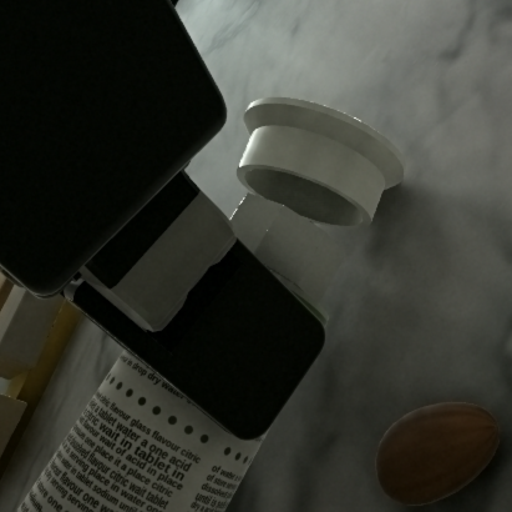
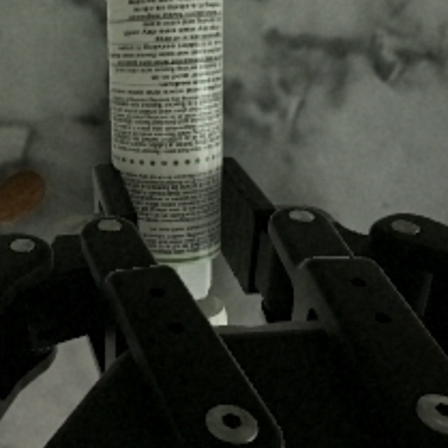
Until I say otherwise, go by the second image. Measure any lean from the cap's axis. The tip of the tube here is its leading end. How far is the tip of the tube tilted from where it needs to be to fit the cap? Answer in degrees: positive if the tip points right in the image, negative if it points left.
-6°

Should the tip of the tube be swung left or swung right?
It should be swung right.

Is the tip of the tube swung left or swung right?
It's swung left.

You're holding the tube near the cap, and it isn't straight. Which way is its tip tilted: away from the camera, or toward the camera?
away

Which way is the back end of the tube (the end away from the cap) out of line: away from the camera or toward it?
Toward it
